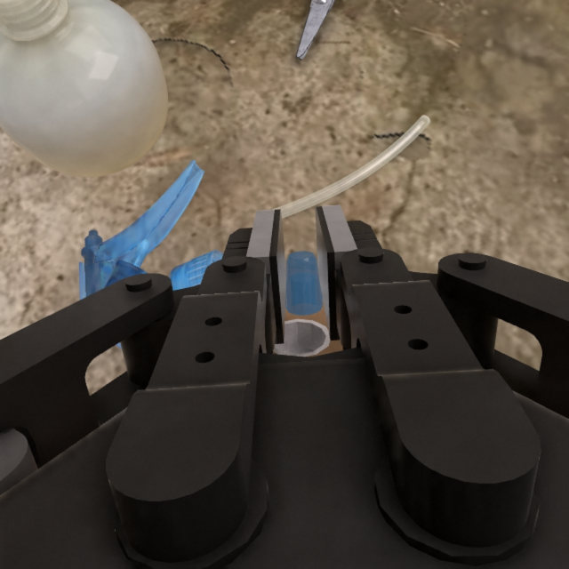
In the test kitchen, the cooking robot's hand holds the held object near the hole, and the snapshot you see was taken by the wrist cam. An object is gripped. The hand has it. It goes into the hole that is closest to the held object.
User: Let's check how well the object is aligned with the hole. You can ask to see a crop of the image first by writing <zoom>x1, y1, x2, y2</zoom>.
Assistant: <zoom>230, 200, 410, 380</zoom>
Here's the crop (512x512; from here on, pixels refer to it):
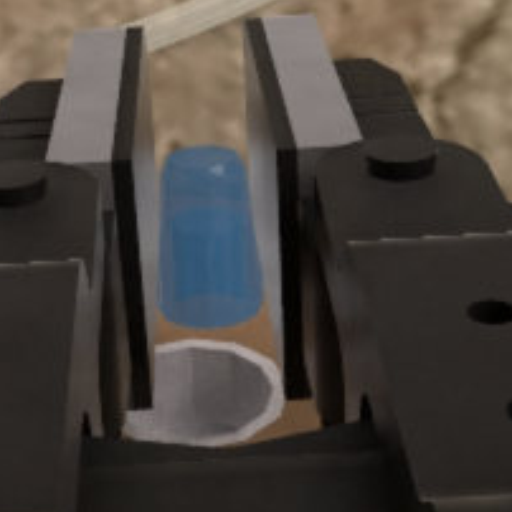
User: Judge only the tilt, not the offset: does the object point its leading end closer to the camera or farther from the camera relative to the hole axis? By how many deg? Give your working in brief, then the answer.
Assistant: If it were straight, the object would be seen about 58° from end-on
It's seen about 66° from end-on
Its back end leans 66 - 58 = 8° farther from the camera, so its leading end points closer to the camera
Answer: Closer, 8 degrees
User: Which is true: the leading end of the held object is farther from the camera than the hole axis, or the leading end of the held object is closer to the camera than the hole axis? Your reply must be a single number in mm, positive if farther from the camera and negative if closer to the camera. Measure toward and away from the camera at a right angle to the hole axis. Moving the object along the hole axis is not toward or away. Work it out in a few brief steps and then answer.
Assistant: Leading end at (210, 308), hole at (192, 391)
Gap along the axis ≈ 9.3 mm
Pushed straight in, it lands at (213, 380)
Its miss has a component of 10.2 px farther from the camera
Scale that way ≈ 5.29 px/mm
Offset = 10.2 / 5.29 = 1.9 mm
Answer: 1.9
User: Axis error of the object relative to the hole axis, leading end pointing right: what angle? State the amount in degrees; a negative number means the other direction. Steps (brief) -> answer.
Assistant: Leading end at (210, 308)
10 mm back along its center line: (205, 220)
If it were straight, that would be at (207, 225)
The difference has a component of 1.2 px left
At about 9.69 px/mm, that's 1.2 / 9.69 = 0.1 mm
Its back end leans asin(0.1 / 10) = 1° that way, so its leading end points right
Answer: 1
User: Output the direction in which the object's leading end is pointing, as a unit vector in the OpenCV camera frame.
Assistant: [0.07, 0.93, 0.36]
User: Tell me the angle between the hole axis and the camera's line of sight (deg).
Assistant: 55 degrees
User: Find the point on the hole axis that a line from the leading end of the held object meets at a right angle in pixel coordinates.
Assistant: (189, 319)
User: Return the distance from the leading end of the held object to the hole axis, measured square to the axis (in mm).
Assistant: 3.0 mm
